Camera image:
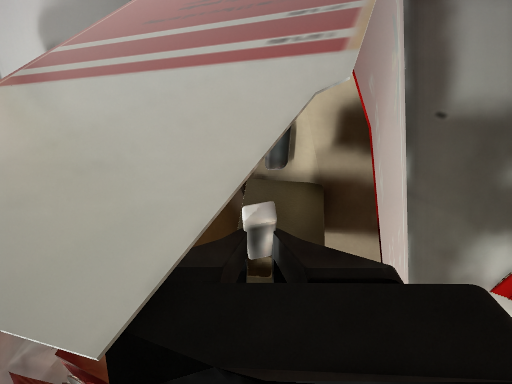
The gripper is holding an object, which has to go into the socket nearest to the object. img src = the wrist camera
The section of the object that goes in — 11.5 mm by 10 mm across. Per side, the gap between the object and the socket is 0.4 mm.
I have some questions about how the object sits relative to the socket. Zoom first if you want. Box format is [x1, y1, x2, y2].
[150, 170, 320, 340]
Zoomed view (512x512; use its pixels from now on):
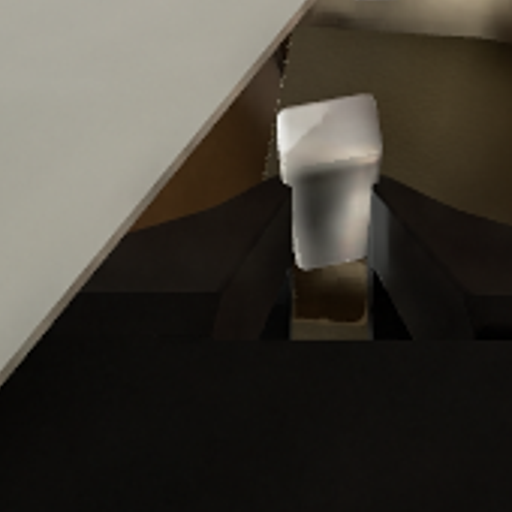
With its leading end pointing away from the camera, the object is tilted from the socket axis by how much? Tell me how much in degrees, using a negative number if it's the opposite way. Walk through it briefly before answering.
If it were straight, the object would be seen about 37° from end-on
It's seen about 30° from end-on
Its back end leans 37 - 30 = 7° toward the camera, so its leading end points away from the camera
=> 7
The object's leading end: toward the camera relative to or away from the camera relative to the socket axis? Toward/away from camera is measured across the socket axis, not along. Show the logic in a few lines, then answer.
Leading end at [326, 240], socket at [326, 289]
Gap along the axis ≈ 16.9 mm
Pushed straight in, it lands at [328, 308]
Its miss has a component of 18.6 px toward the camera
Scale that way ≈ 5.65 px/mm
Offset = 18.6 / 5.65 = 3.3 mm
=> toward
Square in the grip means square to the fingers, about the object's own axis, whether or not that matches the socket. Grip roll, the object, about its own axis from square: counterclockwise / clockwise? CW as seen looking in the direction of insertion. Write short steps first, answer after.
Across its leading end, its midline runs from [293, 243] to [359, 237]
Square in the fingers, that would run from [293, 240] to [360, 240]
So it's rolled about 6° counterclockwise
=> counterclockwise
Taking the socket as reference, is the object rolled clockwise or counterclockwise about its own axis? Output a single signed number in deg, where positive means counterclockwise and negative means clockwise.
12
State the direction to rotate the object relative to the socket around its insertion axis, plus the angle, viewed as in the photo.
clockwise, 12°
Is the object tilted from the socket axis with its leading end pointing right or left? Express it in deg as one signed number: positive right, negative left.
0
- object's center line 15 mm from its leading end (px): [326, 181]
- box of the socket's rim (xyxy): [281, 257, 369, 324]
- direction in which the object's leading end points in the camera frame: [0.01, 0.62, 0.78]
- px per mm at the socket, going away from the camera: 5.6
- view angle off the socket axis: 34°
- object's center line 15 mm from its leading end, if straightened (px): [325, 170]
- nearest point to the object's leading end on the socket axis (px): [324, 221]
